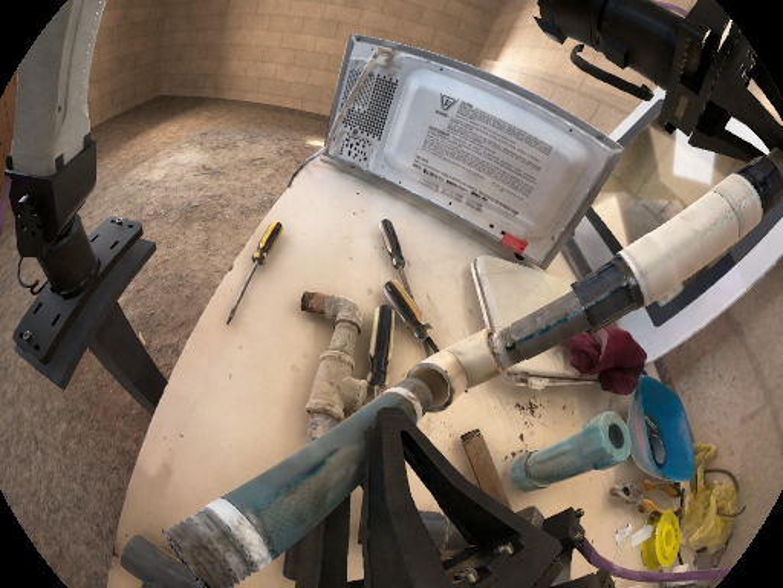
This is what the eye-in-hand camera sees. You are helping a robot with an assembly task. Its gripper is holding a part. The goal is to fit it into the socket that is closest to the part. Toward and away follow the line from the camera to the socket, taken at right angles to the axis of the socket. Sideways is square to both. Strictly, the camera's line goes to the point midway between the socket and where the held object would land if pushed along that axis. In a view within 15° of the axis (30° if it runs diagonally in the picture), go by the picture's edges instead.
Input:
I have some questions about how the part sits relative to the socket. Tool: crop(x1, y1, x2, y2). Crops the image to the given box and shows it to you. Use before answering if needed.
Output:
crop(280, 330, 480, 530)
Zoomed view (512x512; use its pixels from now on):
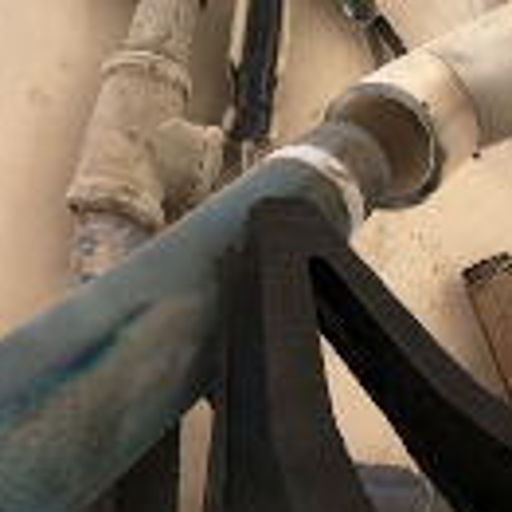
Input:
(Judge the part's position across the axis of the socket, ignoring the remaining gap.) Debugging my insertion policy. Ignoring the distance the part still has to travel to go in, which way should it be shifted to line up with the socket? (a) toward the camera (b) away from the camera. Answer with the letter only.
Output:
a
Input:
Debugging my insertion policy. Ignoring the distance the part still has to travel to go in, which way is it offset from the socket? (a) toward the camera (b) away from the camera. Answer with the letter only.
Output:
b
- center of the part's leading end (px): (342, 169)
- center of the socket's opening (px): (380, 147)
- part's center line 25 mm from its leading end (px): (280, 225)
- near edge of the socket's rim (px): (419, 119)
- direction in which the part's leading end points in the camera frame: [0.47, -0.09, 0.88]
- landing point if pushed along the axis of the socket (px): (354, 160)
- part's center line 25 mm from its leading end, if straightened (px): (272, 218)
